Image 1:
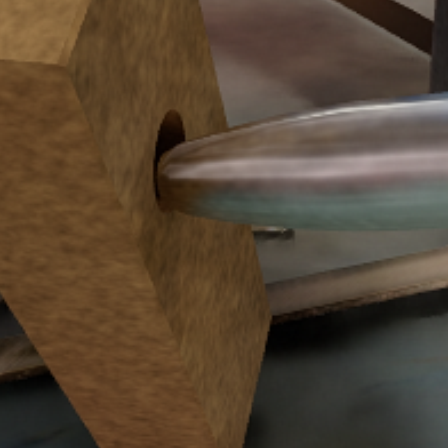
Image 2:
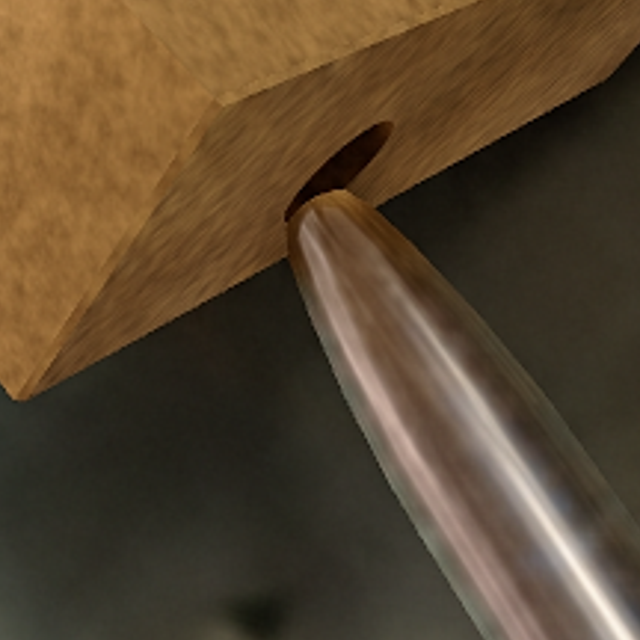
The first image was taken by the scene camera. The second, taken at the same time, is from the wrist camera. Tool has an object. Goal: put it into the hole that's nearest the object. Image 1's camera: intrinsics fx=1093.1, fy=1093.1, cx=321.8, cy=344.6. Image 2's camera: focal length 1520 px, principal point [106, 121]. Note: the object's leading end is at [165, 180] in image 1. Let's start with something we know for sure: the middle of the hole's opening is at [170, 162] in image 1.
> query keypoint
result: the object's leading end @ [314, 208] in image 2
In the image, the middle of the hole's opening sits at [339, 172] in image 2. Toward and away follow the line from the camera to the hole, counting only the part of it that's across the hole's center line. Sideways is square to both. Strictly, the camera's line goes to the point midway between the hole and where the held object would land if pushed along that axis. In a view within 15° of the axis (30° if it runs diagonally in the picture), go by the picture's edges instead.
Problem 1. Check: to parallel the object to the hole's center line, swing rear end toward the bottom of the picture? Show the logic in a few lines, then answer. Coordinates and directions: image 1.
Leading end at [165, 180]
30 mm back along its center line: [406, 166]
If it were straight, that would be at [415, 204]
The difference has a component of 37.1 px toward the top of the picture
At about 8.98 px/mm, that's 37.1 / 8.98 = 4.1 mm
Its rear end leans asin(4.1 / 30) = 8° that way, so its leading end points toward the bottom of the picture
Answer: Yes

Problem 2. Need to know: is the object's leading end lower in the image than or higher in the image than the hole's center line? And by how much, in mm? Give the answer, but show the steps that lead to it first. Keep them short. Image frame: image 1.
Leading end at [165, 180], hole at [170, 162]
Gap along the axis ≈ 0.6 mm
Pushed straight in, it lands at [160, 179]
Its miss has a component of 18.1 px toward the bottom of the picture
Scale that way ≈ 8.35 px/mm
Offset = 18.1 / 8.35 = 2.2 mm
Answer: 2.2 mm lower

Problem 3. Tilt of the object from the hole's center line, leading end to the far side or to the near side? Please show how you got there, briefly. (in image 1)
If it were straight, the object would be seen about 73° from end-on
It's seen about 61° from end-on
Its rear end leans 73 - 61 = 12° to the near side, so its leading end points to the far side
Answer: Far side

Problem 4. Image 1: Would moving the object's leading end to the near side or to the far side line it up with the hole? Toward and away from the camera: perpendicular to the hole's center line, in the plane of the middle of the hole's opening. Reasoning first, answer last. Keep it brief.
Image 1: leading end at [165, 180], hole at [170, 162]
Image 2: leading end at [314, 208], hole at [339, 172]
Let g be the gap along the axis, d the offset away from image 1's camera, and s the offset downward in image 1
s ≈ 2.2 mm
In image 1 it looks -0.4 mm out along the axis: 0.96 g + 0.29 d = -0.4
In image 2 it looks -3.8 mm across the axis (right is positive): 0.95 d - 0.3 s = -3.8
Solving: g = 0.6 mm, d = -3.3 mm
Answer: Far side
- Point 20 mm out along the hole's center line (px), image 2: [502, 342]
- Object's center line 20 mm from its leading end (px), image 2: [438, 398]
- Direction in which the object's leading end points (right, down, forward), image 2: [-0.44, -0.75, 0.50]
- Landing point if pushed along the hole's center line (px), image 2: [309, 203]

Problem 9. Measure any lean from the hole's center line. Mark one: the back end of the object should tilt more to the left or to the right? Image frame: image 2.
right

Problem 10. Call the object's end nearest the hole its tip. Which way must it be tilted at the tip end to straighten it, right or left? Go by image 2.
left

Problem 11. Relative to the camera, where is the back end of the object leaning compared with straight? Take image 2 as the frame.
Toward the camera

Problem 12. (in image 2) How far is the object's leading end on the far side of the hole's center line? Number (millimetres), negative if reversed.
1.1

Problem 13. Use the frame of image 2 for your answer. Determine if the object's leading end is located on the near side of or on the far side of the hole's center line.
Far side
